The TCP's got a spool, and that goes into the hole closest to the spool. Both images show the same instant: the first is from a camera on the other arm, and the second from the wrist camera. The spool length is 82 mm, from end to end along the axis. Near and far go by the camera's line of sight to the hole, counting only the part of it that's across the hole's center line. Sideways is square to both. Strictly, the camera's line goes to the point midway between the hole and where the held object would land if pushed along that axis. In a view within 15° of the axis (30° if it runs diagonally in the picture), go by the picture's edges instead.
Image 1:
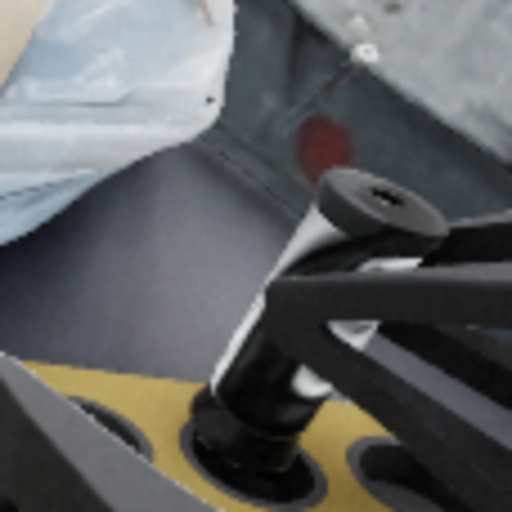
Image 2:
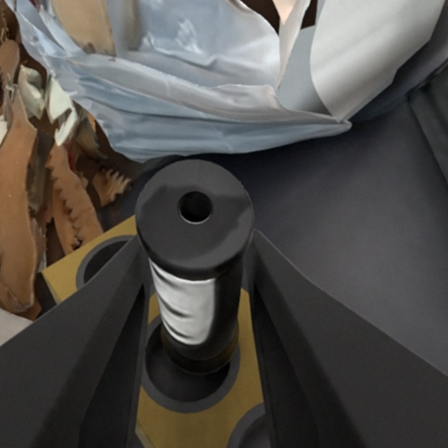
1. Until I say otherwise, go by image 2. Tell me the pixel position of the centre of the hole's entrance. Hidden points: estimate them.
[188, 352]
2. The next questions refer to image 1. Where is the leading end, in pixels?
[237, 435]
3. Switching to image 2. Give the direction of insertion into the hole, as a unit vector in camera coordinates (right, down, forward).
[0.01, 0.77, 0.64]
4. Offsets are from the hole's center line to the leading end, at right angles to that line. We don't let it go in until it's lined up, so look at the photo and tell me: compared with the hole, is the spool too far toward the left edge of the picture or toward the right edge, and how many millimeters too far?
Toward the right edge, 5 mm
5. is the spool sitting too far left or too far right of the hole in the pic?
too far right
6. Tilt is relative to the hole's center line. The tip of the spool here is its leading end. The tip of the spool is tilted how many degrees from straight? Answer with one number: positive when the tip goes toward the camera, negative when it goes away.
-8°
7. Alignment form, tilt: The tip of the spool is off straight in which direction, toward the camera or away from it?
The tip is off straight by 8° away from the camera.
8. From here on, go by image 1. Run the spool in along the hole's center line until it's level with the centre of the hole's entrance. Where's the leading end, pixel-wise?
[235, 441]
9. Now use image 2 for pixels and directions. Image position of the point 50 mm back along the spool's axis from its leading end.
[198, 272]
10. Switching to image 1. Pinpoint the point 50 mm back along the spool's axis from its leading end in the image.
[324, 299]
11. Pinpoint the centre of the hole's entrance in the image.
[250, 460]
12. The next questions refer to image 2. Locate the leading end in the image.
[200, 332]
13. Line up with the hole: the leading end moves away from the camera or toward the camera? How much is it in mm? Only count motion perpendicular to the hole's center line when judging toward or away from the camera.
Toward, 6 mm
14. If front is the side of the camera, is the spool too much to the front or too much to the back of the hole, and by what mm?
Too much to the back, 6 mm.
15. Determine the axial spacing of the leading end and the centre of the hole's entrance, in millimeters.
2 mm
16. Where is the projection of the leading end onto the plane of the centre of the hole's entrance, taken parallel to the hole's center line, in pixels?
[200, 334]
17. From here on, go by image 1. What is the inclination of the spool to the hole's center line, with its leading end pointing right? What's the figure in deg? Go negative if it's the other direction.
-8
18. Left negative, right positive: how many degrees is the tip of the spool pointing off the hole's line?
-8°
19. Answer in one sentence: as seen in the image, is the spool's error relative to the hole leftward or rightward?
Its error is leftward.
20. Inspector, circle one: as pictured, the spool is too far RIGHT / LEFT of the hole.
Left
